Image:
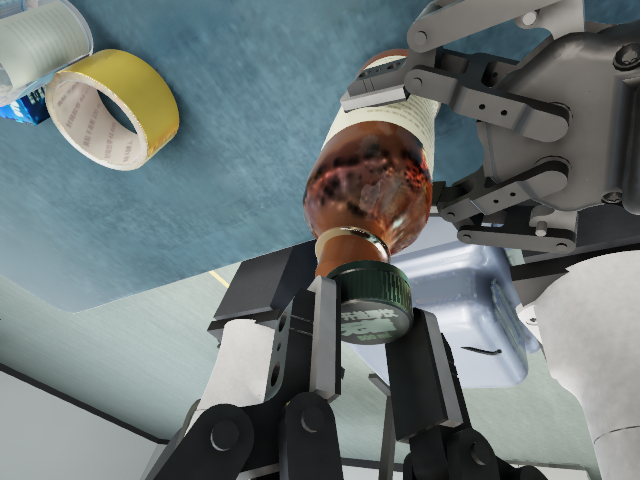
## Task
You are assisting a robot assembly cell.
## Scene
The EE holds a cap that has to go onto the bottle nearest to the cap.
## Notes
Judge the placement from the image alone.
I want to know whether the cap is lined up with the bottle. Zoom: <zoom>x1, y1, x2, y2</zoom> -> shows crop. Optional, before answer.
<zoom>260, 200, 460, 400</zoom>
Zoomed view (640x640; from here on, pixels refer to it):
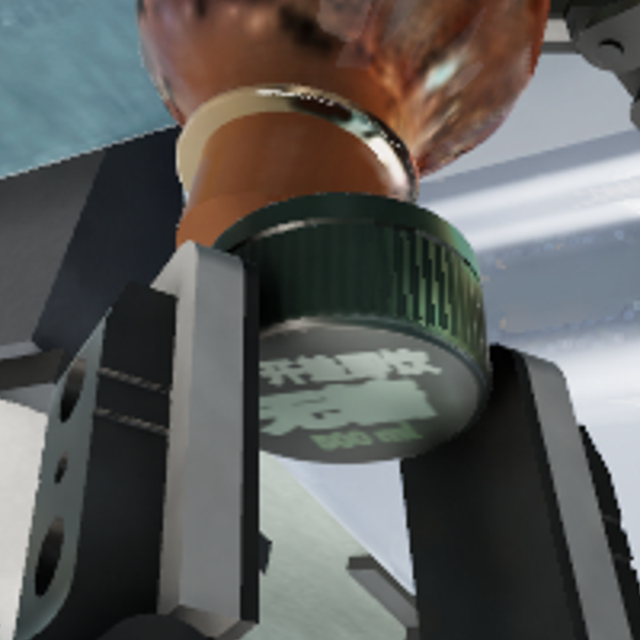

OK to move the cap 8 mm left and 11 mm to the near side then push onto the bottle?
No. That move goes the wrong way. Swing the cap's rear end 10° left, pivoting on its leading end. Move the cap 8 mm left and 11 mm to the far side. Then slide it straight on.
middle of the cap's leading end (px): (338, 277)
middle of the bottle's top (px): (272, 260)
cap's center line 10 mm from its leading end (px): (341, 354)
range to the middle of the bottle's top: 14.2 cm
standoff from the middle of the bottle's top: 8 mm
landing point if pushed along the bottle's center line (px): (349, 221)
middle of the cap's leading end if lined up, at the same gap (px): (259, 314)
